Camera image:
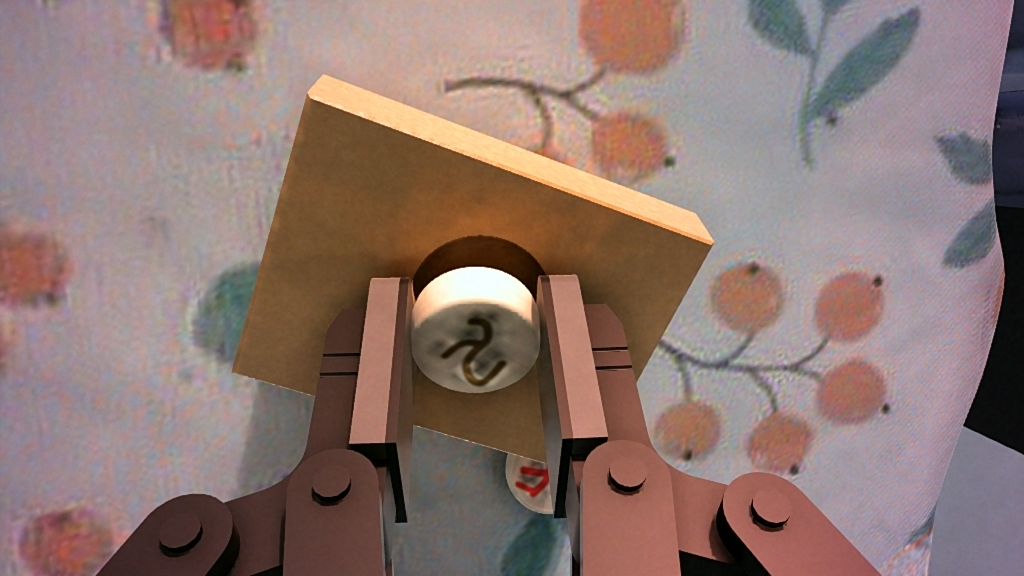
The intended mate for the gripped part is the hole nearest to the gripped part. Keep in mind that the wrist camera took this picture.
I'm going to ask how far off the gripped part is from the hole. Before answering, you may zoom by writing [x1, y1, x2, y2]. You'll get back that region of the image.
[370, 160, 620, 410]
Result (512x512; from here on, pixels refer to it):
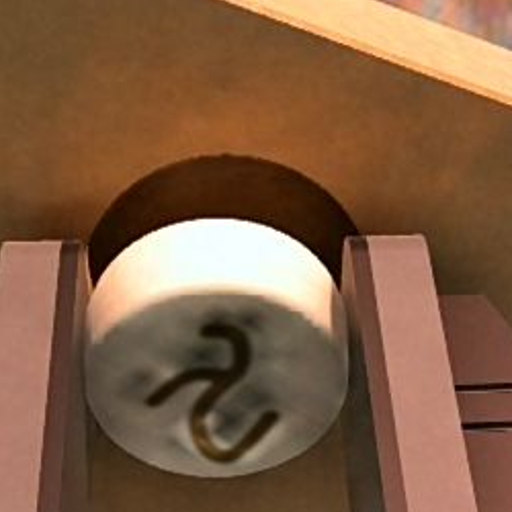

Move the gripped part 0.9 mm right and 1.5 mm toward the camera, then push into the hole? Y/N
No. Tilt the gripped part's rear end 10° toward the camera, pivoting on its leading end. Then make that move, and slide it straight in.

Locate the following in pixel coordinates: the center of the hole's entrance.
(226, 286)

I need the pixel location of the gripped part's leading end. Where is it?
(215, 315)

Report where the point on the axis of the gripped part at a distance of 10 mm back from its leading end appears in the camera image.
(217, 388)

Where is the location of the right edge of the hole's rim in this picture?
(369, 289)

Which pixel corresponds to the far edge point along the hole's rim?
(223, 408)

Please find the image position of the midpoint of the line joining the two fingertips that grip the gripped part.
(217, 365)

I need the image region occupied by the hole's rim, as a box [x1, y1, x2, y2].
[81, 154, 369, 408]

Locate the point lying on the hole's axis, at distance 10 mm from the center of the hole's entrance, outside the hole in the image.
(225, 340)

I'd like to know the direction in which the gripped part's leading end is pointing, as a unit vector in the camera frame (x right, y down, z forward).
[-0.05, -0.61, 0.79]

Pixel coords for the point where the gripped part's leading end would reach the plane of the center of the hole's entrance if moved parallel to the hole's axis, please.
(216, 300)

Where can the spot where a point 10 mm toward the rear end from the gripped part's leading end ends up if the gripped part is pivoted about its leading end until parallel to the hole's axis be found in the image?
(214, 371)
